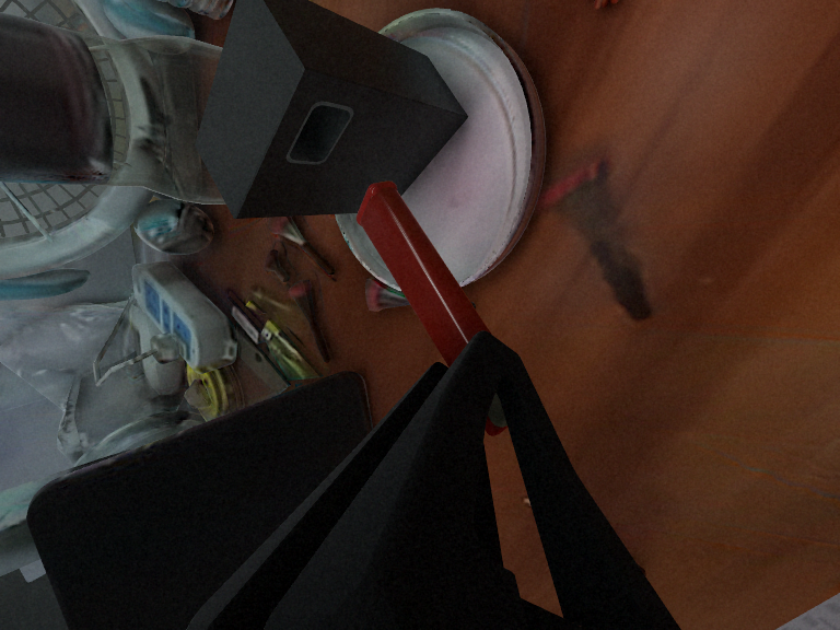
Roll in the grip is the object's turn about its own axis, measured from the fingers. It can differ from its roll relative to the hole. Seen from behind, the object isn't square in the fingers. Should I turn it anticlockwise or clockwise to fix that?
clockwise
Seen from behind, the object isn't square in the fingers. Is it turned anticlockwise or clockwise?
anticlockwise
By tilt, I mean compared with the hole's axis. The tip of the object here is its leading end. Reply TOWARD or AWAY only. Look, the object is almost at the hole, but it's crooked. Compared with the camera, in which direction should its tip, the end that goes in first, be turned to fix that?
TOWARD
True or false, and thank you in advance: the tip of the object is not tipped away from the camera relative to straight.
False
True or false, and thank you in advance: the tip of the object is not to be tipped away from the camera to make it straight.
True
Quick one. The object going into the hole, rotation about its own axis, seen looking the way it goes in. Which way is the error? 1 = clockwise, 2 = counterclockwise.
2
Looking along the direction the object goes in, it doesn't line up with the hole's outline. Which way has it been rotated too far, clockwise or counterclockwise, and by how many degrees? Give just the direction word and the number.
counterclockwise 14.2
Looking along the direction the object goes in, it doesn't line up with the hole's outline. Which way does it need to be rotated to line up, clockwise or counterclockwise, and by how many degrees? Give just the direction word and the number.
clockwise 14.2
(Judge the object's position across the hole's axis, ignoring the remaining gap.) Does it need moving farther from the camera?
No.
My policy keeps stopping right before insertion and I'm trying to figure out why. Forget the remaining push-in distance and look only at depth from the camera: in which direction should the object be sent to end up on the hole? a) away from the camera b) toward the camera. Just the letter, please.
b
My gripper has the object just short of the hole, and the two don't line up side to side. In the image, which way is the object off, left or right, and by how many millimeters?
Right, 4.1 mm
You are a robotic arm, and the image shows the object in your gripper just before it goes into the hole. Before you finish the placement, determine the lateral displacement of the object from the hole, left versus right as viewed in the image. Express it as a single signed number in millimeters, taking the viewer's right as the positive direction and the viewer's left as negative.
+4.1 mm
